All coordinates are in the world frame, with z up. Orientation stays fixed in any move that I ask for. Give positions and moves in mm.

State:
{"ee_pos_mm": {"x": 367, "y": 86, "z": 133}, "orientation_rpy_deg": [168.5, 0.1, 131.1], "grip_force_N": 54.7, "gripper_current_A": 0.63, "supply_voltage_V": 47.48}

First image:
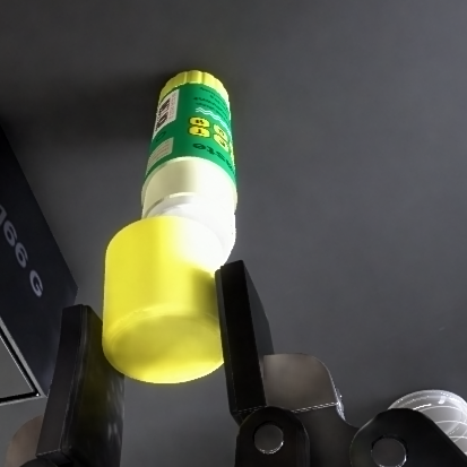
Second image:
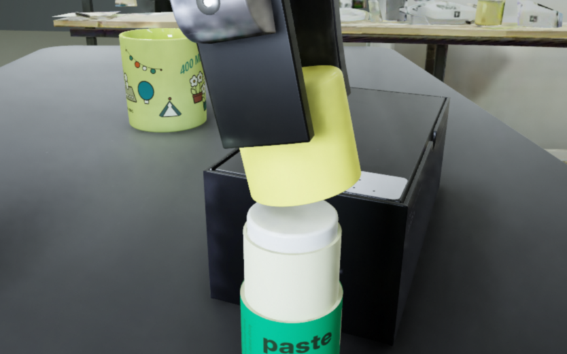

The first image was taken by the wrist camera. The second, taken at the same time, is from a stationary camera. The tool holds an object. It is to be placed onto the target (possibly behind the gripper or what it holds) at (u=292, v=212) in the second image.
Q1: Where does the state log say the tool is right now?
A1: {"x": 367, "y": 86, "z": 133}
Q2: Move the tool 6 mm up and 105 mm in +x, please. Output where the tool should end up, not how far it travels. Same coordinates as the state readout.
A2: {"x": 472, "y": 86, "z": 139}
